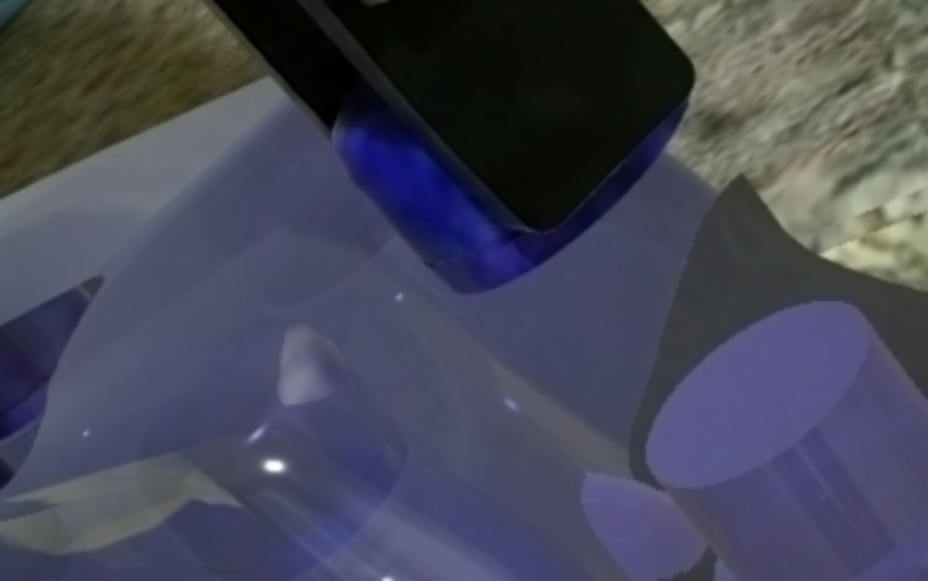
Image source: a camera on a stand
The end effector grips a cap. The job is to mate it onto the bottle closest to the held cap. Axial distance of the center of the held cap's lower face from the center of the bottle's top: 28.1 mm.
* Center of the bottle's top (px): (755, 392)
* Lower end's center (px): (566, 180)
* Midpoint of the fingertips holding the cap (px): (543, 152)
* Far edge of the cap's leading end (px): (539, 143)
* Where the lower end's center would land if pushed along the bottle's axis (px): (726, 388)
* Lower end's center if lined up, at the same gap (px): (594, 181)
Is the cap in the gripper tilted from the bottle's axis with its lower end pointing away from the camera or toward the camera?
Toward
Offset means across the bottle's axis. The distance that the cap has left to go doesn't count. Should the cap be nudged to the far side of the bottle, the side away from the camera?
No
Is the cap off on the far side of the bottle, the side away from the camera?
Yes
